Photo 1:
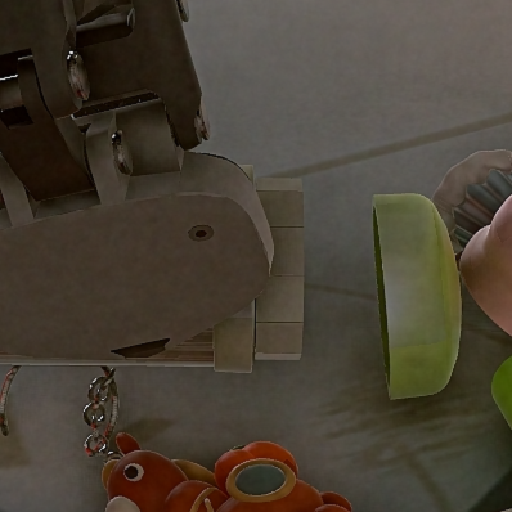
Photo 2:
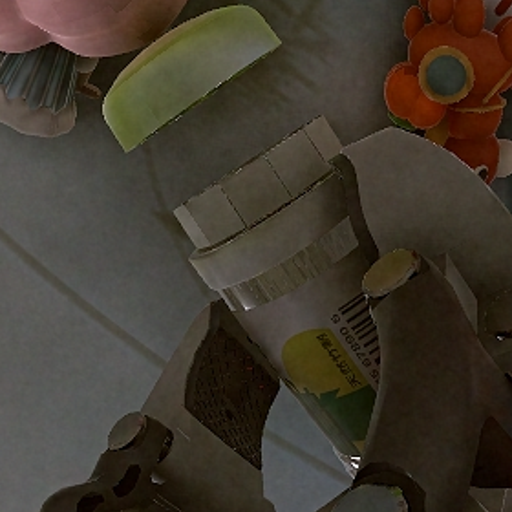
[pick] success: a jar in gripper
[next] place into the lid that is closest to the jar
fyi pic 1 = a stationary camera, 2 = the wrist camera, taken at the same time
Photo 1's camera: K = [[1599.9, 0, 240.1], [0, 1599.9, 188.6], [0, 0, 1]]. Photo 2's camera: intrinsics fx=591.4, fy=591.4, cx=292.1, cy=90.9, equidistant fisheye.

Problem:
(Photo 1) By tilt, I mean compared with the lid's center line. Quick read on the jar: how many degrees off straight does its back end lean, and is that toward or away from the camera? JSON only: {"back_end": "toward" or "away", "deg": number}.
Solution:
{"back_end": "toward", "deg": 3}

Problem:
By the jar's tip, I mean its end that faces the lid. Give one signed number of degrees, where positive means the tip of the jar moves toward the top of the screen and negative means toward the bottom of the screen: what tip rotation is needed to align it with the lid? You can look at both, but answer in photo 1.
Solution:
5

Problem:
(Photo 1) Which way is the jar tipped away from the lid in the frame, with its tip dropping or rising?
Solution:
dropping

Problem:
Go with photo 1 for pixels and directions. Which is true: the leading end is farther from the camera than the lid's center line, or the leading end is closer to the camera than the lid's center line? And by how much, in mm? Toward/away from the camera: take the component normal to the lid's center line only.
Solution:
closer, 9.8 mm

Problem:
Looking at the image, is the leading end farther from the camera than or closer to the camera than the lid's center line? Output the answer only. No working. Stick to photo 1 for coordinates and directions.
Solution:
closer

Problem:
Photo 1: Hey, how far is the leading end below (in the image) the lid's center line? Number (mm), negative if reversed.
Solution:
-7.1

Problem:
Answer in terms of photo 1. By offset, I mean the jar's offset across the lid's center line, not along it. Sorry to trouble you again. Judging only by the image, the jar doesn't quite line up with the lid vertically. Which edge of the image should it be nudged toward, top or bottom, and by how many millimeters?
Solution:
Bottom, 7.1 mm
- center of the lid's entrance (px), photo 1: (381, 296)
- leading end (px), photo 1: (300, 269)
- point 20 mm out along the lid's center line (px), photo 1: (286, 304)
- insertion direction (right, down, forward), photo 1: [1.00, -0.08, -0.04]
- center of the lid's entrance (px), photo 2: (203, 97)
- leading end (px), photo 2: (248, 162)
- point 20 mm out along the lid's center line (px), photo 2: (254, 169)
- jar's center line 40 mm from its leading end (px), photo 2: (351, 316)
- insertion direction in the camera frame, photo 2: [-0.57, -0.82, -0.06]
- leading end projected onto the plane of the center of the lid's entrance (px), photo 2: (202, 97)
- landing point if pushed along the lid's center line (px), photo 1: (380, 262)

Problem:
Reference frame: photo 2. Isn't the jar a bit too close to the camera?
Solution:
Yes
